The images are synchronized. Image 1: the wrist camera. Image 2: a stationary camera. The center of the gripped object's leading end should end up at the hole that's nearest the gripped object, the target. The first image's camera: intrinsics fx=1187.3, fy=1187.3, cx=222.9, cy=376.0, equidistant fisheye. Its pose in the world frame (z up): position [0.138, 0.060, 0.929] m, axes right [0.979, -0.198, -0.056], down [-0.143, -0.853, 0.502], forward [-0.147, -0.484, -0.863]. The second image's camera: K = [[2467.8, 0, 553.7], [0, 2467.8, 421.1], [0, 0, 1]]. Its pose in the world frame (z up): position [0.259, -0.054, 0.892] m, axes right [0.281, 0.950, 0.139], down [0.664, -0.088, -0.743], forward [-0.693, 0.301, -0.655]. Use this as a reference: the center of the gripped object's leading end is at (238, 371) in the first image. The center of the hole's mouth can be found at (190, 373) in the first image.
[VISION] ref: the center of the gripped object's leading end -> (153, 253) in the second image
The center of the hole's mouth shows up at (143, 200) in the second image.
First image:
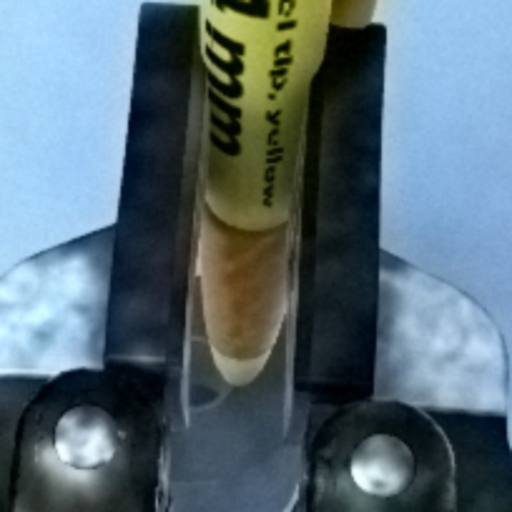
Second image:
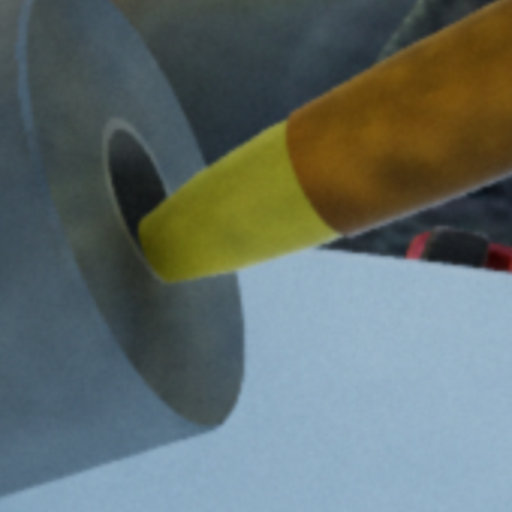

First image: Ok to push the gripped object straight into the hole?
No. Tilt the gripped object's tail end 8° away from the camera, pivoting on its leading end. Shift the gripped object 7.2 mm left. Then guide it straight in.
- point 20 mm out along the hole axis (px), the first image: (189, 296)
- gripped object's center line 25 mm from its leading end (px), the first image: (244, 293)
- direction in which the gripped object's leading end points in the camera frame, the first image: [-0.02, 0.40, 0.92]
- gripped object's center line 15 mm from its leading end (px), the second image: (324, 173)
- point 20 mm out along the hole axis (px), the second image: (382, 119)
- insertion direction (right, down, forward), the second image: [-0.94, 0.29, 0.20]
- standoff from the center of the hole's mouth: 1.4 mm
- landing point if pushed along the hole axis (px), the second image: (136, 258)
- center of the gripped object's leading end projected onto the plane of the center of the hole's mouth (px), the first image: (238, 375)
